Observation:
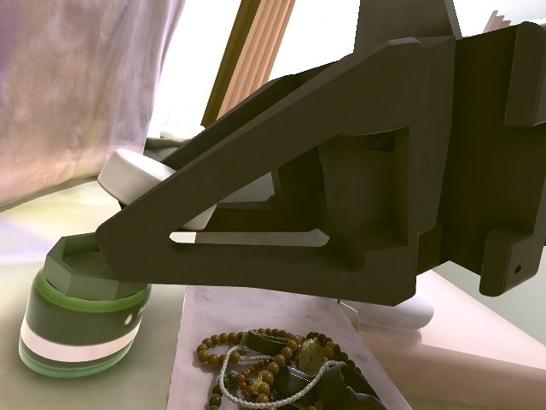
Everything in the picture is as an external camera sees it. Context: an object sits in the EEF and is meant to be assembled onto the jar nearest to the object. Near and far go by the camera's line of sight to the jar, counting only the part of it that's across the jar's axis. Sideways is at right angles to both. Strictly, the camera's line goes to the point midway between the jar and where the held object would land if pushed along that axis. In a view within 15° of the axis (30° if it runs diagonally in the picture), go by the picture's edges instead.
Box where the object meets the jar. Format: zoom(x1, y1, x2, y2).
zoom(0, 20, 260, 280)
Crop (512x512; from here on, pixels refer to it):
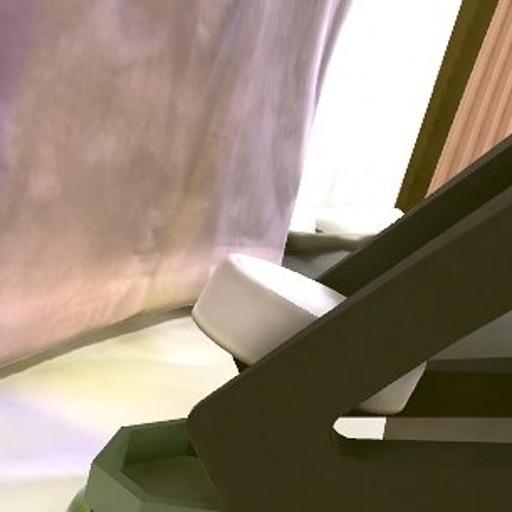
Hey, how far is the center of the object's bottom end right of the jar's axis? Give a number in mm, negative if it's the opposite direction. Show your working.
Bottom at (306, 360), jar at (211, 459)
Gap along the axis ≈ 16.9 mm
Pushed straight on, it lands at (276, 458)
Its miss has a component of 62.3 px right
Scale that way ≈ 7.39 px/mm
Offset = 62.3 / 7.39 = 8.4 mm
Answer: 8.4
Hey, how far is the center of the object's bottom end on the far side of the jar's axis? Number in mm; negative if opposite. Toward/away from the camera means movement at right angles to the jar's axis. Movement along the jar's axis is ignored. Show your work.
Bottom at (306, 360), jar at (211, 459)
Gap along the axis ≈ 16.9 mm
Pushed straight on, it lands at (276, 458)
Its miss has a component of 11.8 px away from the camera
Scale that way ≈ 3.33 px/mm
Offset = 11.8 / 3.33 = 3.5 mm
Answer: 3.5
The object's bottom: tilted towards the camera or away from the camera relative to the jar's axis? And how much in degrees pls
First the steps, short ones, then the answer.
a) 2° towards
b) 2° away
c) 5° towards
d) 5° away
Bottom at (306, 360)
10 mm back along its center line: (337, 303)
If it were straight, that would be at (325, 298)
The difference has a component of 0.6 px away from the camera
At about 1.48 px/mm, that's 0.6 / 1.48 = 0.4 mm
Its rear end leans asin(0.4 / 10) = 2° that way, so its bottom points towards the camera
Answer: a
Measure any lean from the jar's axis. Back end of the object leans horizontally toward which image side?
Right
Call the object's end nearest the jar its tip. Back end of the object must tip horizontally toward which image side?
Left
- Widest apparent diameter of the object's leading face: 232 px
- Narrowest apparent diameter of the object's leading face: 58 px
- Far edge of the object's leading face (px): (308, 335)
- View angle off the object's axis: 75°
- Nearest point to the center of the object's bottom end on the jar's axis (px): (241, 352)
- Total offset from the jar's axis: 9.1 mm
